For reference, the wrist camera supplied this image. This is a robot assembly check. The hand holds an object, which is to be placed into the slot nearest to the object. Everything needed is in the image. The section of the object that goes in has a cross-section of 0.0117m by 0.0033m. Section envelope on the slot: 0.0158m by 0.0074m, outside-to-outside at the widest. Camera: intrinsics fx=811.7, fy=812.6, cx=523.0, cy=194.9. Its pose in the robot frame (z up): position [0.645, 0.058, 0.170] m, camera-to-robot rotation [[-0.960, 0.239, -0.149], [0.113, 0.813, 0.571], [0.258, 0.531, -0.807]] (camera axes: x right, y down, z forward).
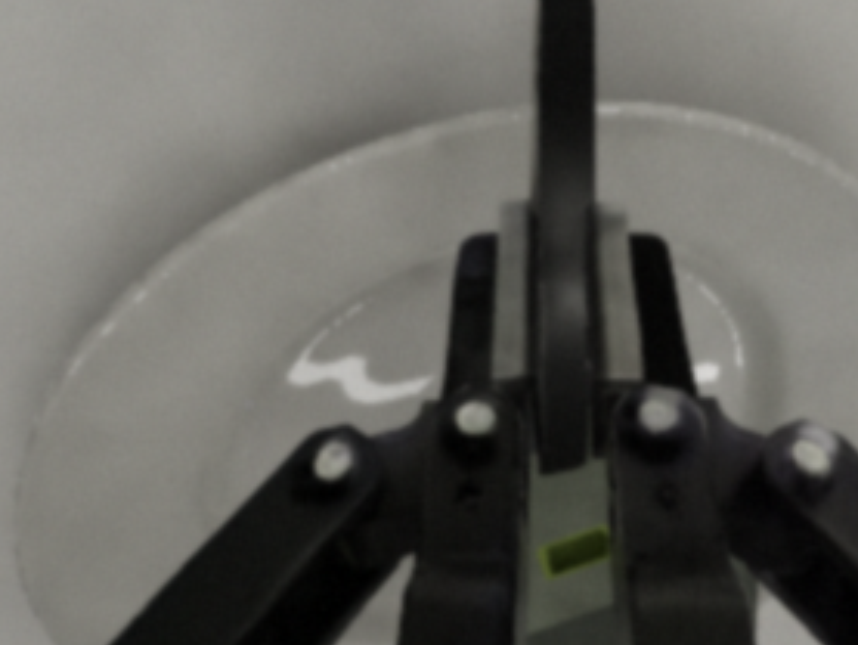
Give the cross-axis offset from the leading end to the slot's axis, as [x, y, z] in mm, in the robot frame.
[-0.1, 0.0, 0.1]

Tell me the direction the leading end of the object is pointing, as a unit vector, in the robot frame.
[0.08, 1.00, -0.05]

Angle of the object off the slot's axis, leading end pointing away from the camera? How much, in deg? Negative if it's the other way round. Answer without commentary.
2

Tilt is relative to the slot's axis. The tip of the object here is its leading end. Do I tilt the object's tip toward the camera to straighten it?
Yes.

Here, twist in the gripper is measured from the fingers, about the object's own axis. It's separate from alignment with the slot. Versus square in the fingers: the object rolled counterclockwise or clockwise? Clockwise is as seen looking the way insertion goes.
Counterclockwise

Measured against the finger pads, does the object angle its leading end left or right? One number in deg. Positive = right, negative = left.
-1

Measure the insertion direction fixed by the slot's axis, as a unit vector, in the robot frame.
[-0.03, 1.00, 0.00]

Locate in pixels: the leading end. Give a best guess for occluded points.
[561, 466]

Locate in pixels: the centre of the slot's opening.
[578, 551]

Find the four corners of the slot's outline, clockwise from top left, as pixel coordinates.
[543, 549], [602, 528], [613, 553], [552, 575]

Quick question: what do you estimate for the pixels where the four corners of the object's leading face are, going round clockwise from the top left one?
[535, 465], [583, 455], [587, 466], [538, 477]

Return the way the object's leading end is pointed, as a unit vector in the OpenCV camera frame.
[0.03, 0.80, 0.60]

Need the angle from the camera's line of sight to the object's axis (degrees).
35

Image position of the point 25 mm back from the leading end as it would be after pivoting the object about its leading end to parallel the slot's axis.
[546, 391]

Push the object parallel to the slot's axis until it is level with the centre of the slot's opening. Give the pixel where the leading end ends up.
[577, 551]

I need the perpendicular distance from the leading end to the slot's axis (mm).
0.1
